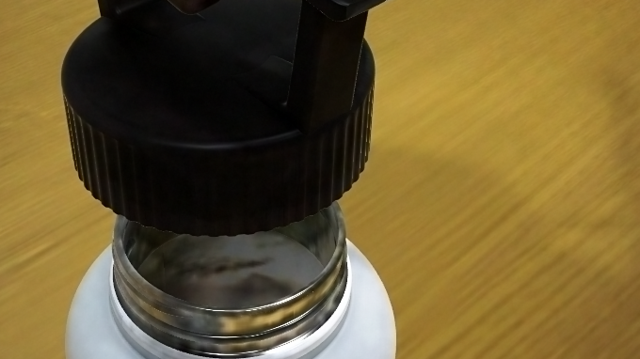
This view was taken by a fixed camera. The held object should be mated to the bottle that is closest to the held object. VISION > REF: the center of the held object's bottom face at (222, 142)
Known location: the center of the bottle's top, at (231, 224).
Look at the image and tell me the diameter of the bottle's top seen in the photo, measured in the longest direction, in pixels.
232
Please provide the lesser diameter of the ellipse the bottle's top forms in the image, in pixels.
161
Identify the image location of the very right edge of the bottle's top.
(348, 224)
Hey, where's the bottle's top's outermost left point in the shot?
(112, 224)
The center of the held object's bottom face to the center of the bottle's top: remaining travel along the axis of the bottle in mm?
28.6 mm
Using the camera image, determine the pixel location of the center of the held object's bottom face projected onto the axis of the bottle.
(231, 135)
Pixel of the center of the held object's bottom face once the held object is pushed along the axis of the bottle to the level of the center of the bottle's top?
(222, 230)
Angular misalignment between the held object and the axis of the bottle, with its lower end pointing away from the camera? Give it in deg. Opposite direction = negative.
-3
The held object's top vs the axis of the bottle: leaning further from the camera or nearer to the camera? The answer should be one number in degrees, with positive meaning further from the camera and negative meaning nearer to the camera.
3
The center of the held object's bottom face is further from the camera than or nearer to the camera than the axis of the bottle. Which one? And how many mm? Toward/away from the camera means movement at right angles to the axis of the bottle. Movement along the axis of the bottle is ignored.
2.3 mm nearer
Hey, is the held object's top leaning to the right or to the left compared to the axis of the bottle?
left
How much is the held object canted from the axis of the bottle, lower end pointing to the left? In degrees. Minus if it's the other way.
-2
